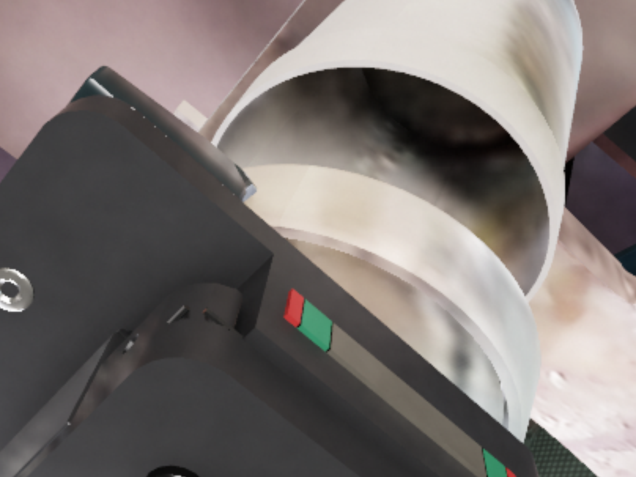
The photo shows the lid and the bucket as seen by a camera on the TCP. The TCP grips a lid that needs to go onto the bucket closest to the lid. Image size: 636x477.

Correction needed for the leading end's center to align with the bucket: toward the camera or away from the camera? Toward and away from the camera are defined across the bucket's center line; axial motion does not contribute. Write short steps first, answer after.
Leading end at (322, 331), bucket at (365, 224)
Gap along the axis ≈ 30.7 mm
Pushed straight on, it lands at (358, 249)
Its miss has a component of 25.5 px away from the camera
Scale that way ≈ 2.81 px/mm
Offset = 25.5 / 2.81 = 9.1 mm
=> toward
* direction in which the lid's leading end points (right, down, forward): [0.34, -0.69, 0.64]
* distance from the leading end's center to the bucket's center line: 9.1 mm
